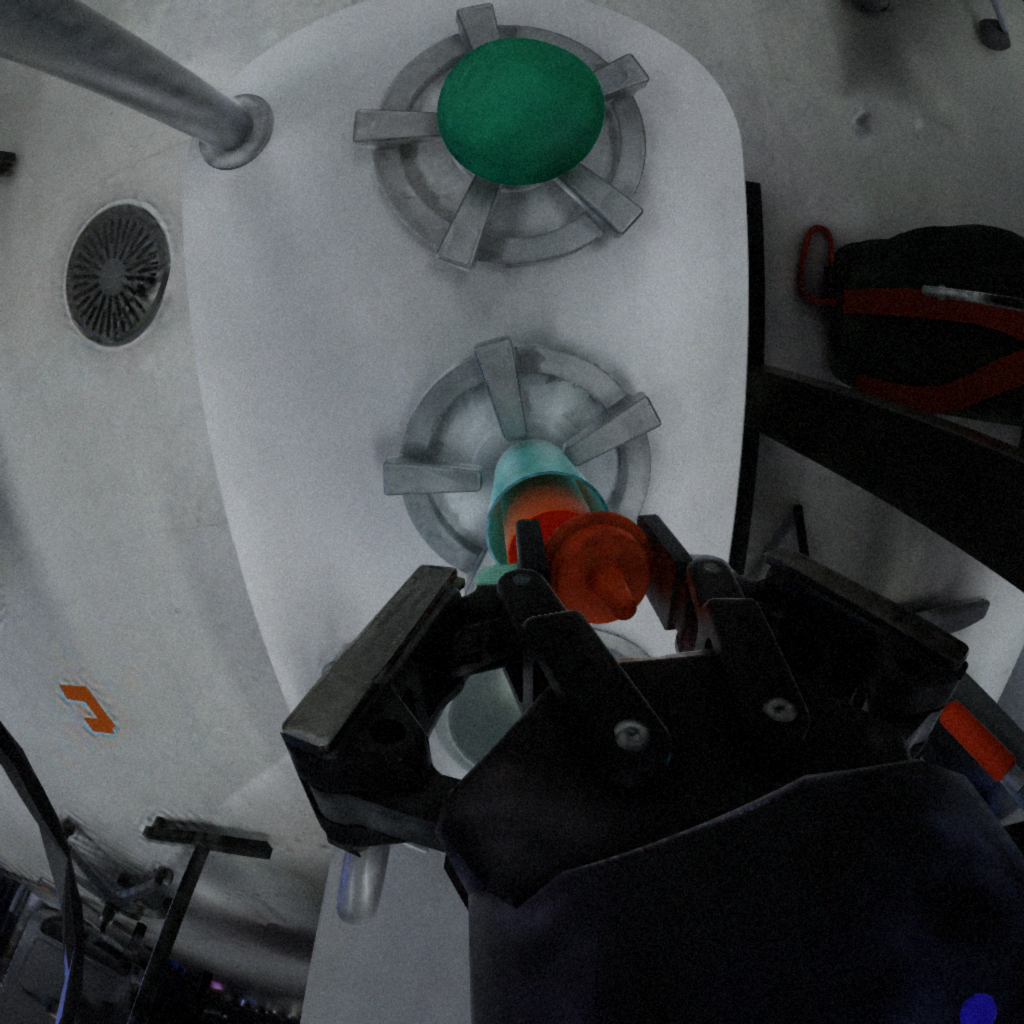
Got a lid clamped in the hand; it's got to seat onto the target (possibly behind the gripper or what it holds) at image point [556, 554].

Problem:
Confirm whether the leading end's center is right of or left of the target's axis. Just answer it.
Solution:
Right
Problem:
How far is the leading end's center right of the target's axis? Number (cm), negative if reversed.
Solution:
1.08
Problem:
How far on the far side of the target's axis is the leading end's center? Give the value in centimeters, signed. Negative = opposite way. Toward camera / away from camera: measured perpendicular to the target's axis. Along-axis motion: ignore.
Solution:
-0.62
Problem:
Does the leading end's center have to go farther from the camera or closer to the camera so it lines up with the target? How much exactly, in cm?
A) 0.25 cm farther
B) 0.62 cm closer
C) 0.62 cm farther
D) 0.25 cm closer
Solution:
C
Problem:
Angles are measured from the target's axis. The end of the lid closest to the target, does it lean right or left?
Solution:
It leans left.
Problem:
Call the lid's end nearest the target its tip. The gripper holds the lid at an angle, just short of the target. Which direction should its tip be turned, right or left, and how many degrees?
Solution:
Right, 6 degrees
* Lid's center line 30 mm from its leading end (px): [625, 610]
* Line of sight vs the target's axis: 28 degrees
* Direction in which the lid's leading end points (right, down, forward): [-0.11, -0.26, 0.96]
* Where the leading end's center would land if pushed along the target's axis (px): [580, 529]
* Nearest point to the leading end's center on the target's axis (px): [567, 594]
